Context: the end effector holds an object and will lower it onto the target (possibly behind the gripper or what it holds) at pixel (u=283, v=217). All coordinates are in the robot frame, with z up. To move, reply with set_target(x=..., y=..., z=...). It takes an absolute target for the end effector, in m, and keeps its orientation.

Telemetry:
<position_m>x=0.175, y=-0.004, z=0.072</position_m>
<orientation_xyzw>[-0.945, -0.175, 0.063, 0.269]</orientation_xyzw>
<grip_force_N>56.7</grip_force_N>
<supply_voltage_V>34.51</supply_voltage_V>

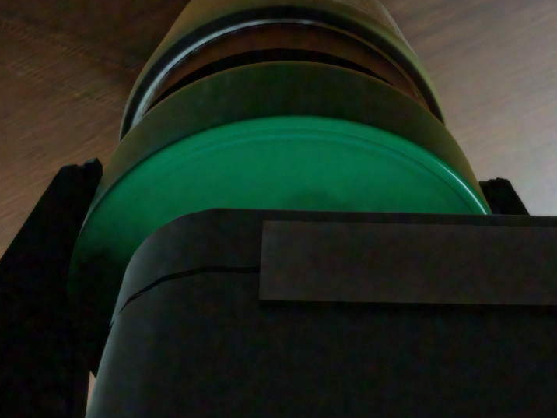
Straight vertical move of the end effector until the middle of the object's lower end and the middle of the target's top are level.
set_target(x=0.175, y=-0.004, z=0.068)
